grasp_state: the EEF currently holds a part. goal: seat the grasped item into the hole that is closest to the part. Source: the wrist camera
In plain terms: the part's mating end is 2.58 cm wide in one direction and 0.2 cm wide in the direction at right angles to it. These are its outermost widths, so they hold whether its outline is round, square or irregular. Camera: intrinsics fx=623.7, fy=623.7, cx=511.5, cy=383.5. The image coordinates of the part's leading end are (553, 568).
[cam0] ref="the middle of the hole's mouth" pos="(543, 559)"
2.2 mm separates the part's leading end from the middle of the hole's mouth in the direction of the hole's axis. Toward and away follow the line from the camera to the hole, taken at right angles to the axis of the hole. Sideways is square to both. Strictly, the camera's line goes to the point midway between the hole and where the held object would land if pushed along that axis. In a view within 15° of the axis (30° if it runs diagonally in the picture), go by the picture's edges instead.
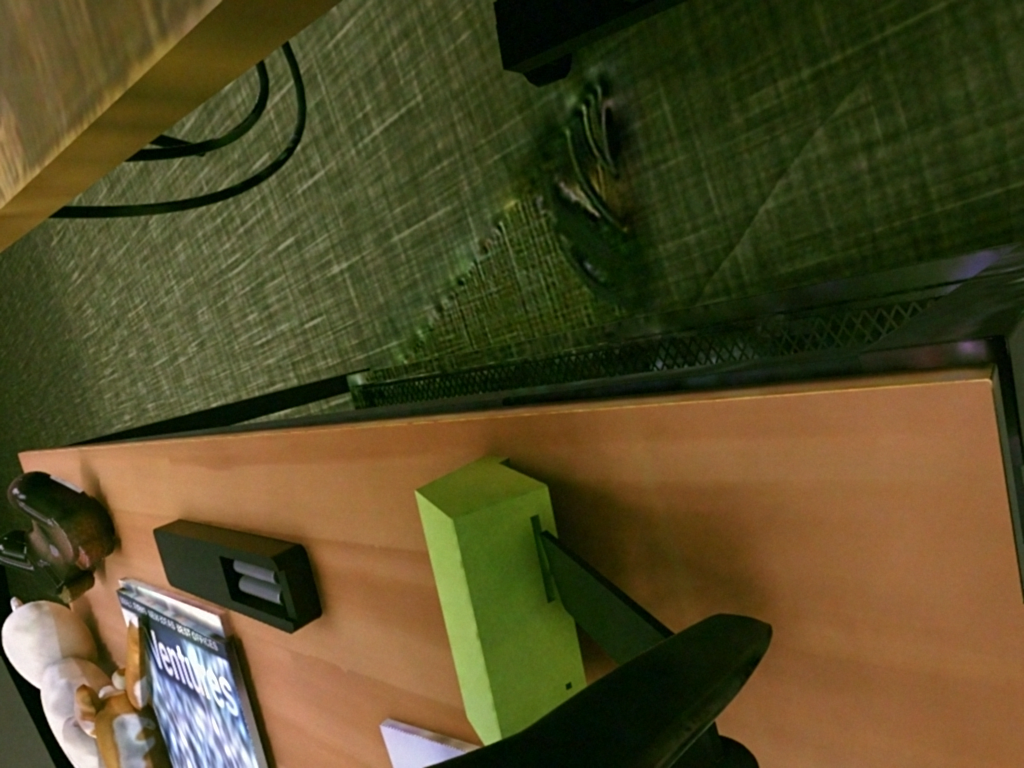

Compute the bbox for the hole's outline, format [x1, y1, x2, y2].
[530, 514, 555, 603]
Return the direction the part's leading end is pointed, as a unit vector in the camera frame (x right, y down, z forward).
[-0.36, -0.11, 0.93]
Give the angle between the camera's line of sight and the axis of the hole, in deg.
33°
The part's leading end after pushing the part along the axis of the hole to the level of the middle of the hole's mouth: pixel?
(550, 566)
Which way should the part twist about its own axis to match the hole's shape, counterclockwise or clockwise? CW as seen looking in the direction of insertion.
clockwise
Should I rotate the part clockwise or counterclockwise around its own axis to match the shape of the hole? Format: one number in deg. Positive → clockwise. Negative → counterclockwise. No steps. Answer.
8
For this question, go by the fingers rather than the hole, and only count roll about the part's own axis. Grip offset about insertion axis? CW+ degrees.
+6°
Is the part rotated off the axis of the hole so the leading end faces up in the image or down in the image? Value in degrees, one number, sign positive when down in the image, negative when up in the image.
-4
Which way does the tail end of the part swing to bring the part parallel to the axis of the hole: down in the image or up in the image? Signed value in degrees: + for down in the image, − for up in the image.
-4
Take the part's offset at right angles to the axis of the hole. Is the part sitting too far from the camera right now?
Yes
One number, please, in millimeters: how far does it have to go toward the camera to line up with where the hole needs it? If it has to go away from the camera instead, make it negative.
+3.3 mm
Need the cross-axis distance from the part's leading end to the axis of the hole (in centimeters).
0.33 cm
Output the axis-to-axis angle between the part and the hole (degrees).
4°
